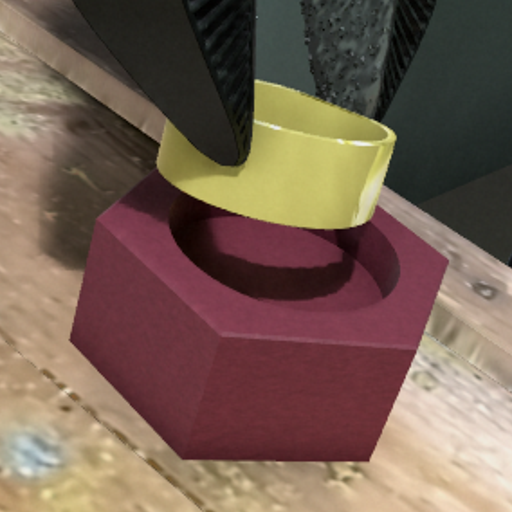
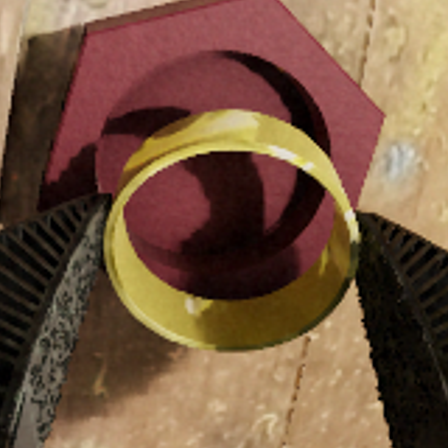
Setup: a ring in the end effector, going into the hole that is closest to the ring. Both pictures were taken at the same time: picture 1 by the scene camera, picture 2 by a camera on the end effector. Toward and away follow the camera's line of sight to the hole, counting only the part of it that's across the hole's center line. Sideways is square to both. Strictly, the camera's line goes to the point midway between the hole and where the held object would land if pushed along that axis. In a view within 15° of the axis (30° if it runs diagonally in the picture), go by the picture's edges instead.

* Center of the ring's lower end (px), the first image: (267, 188)
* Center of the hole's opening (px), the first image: (288, 239)
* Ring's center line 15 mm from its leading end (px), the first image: (283, 128)
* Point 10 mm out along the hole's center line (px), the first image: (300, 204)
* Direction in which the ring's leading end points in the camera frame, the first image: [-0.30, 0.91, 0.28]
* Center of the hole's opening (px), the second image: (216, 166)
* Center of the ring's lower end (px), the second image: (229, 213)
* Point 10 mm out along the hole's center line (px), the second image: (224, 177)
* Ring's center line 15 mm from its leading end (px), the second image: (231, 244)
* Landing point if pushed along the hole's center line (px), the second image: (221, 200)
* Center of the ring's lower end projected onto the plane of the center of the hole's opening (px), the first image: (256, 223)
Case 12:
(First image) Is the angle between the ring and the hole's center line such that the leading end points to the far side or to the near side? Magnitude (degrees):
12° to the near side
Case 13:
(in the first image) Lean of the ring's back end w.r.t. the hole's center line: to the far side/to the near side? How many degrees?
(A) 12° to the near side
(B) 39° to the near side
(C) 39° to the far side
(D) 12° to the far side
D
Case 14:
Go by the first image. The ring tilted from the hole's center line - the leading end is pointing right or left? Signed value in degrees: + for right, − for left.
2
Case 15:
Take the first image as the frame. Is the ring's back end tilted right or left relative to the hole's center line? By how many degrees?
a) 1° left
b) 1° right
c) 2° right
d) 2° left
d
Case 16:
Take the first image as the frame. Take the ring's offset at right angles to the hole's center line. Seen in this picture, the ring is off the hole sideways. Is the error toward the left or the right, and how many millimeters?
Toward the left, 8.4 mm
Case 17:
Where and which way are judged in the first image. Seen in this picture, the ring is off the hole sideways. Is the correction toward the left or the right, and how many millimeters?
Toward the right, 8.4 mm
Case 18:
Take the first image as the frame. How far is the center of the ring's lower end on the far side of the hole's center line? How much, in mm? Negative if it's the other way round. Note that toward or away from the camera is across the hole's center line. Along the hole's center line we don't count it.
2.5
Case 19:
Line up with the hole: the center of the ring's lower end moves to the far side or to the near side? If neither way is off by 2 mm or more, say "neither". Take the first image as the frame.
Near side
